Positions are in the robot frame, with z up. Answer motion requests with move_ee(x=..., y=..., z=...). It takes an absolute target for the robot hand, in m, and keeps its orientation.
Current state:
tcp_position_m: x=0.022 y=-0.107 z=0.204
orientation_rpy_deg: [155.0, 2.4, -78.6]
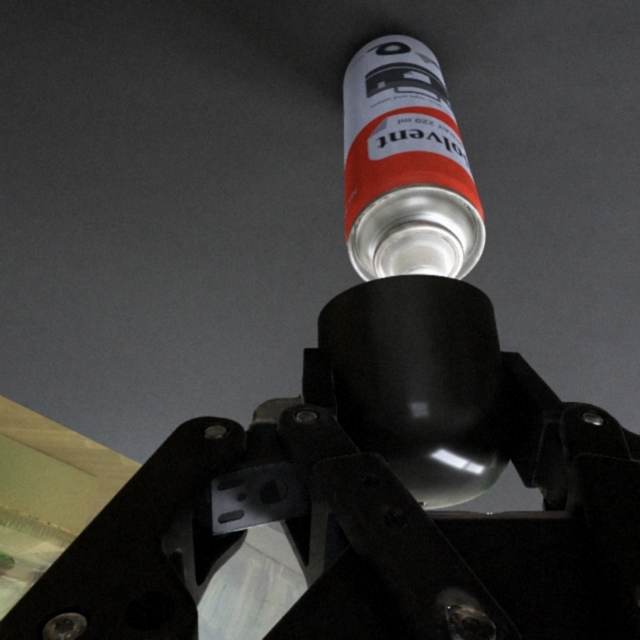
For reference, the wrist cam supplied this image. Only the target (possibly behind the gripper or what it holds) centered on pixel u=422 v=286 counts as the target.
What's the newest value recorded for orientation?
[155.0, 2.4, -78.6]

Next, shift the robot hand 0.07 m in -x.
move_ee(x=-0.048, y=-0.107, z=0.204)

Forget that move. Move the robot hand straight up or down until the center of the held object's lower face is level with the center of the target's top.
move_ee(x=0.022, y=-0.107, z=0.178)
